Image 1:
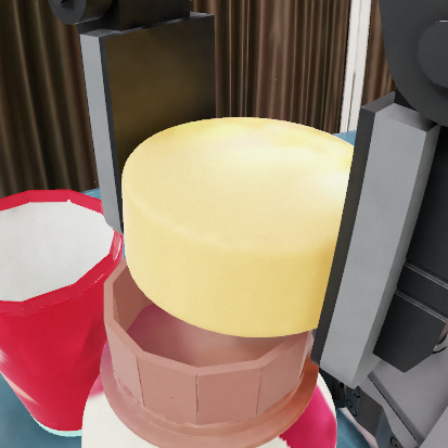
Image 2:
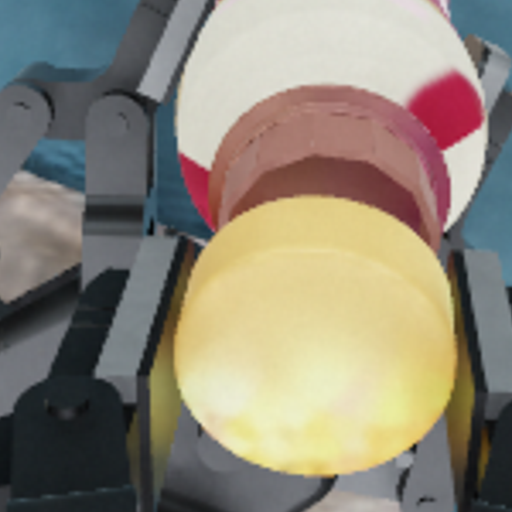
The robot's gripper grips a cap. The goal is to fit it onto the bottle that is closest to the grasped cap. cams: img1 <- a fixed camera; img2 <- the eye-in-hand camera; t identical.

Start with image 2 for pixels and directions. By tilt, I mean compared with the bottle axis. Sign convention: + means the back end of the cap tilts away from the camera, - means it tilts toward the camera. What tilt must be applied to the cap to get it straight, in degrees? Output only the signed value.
-3
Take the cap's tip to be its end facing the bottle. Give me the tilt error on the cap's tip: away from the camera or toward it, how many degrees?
Toward the camera, 3°
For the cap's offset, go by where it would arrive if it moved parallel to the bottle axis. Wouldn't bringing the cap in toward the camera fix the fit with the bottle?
Yes
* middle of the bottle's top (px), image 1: (210,288)
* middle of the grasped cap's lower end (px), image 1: (245,255)
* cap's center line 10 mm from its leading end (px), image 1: (251,201)
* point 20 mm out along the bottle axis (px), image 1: (211,172)
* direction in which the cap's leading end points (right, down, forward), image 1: [0.00, 0.82, 0.57]
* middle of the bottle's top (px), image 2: (326,250)
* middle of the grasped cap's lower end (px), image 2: (322,302)
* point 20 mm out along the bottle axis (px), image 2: (322,326)
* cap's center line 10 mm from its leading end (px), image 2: (319,343)
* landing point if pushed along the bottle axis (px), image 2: (322,294)
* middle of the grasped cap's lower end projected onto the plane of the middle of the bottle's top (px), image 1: (244,267)
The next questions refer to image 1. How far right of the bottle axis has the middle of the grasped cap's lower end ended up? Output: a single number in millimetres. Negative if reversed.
+5.3
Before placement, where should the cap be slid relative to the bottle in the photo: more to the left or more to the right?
It should be slid more to the left.
